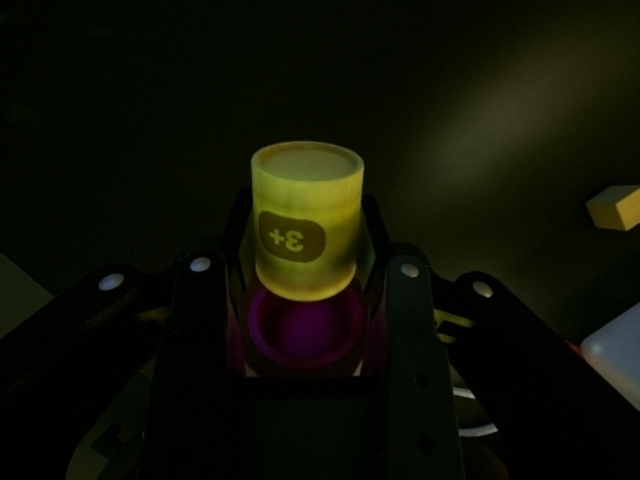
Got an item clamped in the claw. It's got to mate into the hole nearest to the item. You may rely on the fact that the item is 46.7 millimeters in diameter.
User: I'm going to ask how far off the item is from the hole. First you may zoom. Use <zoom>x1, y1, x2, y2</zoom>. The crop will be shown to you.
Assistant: <zoom>120, 80, 470, 430</zoom>
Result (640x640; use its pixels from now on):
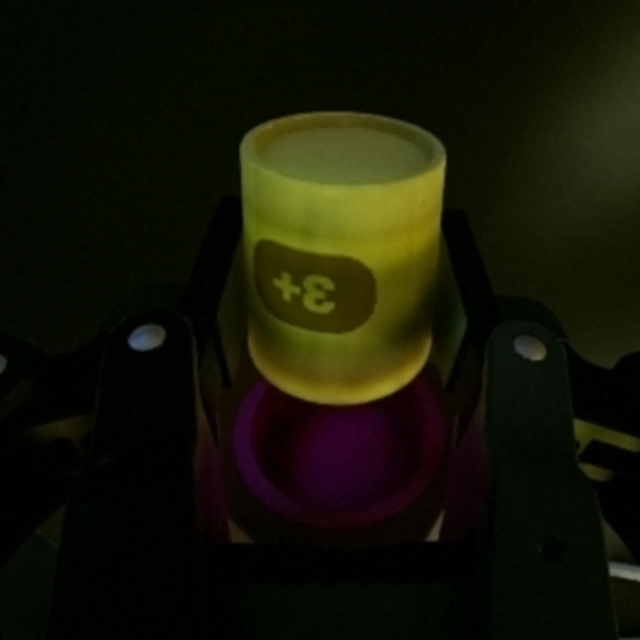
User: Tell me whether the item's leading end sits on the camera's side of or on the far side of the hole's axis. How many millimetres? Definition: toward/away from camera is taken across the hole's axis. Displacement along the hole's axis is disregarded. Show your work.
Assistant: Leading end at (340, 329), hole at (340, 420)
Gap along the axis ≈ 27.9 mm
Pushed straight in, it lands at (341, 399)
Its miss has a component of 21.1 px away from the camera
Scale that way ≈ 2.81 px/mm
Offset = 21.1 / 2.81 = 7.5 mm
Final answer: Far side, 7.5 mm
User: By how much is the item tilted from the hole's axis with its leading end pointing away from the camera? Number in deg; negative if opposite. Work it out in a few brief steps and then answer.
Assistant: Leading end at (340, 329)
30 mm back along its center line: (342, 229)
If it were straight, that would be at (340, 226)
The difference has a component of 3.0 px towards the camera
At about 2.22 px/mm, that's 3.0 / 2.22 = 1.4 mm
Its tail end leans asin(1.4 / 30) = 3° that way, so its leading end points away from the camera
Final answer: 3
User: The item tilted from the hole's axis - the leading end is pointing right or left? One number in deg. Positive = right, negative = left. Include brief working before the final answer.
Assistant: Leading end at (340, 329)
30 mm back along its center line: (342, 229)
If it were straight, that would be at (340, 226)
The difference has a component of 2.4 px right
At about 4.63 px/mm, that's 2.4 / 4.63 = 0.5 mm
Its tail end leans asin(0.5 / 30) = 1° that way, so its leading end points left
Final answer: -1
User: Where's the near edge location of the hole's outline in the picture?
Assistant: (341, 509)
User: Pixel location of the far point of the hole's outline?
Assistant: (340, 356)
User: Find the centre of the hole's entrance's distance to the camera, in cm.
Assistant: 12.7 cm
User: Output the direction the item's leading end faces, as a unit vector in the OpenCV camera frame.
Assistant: [-0.05, 0.77, 0.63]
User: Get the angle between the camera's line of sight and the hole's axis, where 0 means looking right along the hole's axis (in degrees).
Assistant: 37°
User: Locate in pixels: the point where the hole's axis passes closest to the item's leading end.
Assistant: (340, 350)
